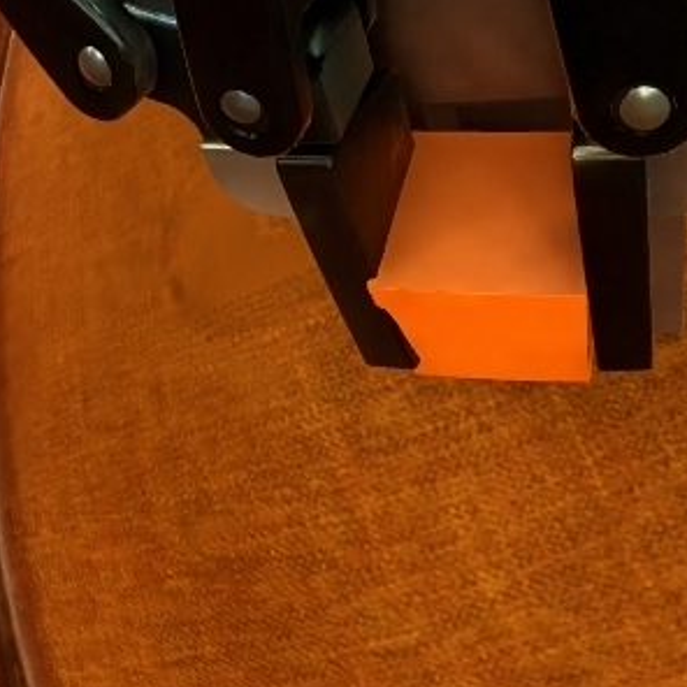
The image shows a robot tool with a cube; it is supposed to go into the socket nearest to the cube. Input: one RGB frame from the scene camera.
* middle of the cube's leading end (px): (506, 189)
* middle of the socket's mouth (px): (536, 179)
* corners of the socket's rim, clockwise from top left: (420, 103), (629, 92), (638, 241), (460, 246)
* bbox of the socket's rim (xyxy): [420, 92, 638, 246]
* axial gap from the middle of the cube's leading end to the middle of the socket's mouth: 2.1 mm
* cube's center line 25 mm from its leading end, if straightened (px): (482, 324)
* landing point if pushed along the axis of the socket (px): (507, 179)
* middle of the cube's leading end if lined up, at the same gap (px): (535, 188)

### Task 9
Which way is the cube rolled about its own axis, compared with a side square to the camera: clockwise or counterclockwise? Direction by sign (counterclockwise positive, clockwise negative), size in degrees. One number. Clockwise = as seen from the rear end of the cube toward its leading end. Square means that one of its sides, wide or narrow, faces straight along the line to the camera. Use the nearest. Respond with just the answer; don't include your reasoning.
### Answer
+10.7

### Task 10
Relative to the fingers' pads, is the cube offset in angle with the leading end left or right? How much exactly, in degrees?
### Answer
left, 0.7°

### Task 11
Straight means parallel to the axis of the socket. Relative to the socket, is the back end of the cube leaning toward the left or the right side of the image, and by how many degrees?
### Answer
Toward the right side, 2.0 degrees

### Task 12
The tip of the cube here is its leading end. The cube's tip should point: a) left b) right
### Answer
b

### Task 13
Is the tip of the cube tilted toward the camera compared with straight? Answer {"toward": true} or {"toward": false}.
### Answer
{"toward": true}

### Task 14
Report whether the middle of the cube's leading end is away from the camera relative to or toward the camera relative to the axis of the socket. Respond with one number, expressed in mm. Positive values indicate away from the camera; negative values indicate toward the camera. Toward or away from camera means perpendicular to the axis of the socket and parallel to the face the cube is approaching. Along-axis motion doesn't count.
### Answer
+1.0

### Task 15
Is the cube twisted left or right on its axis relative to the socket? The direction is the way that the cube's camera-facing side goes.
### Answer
right
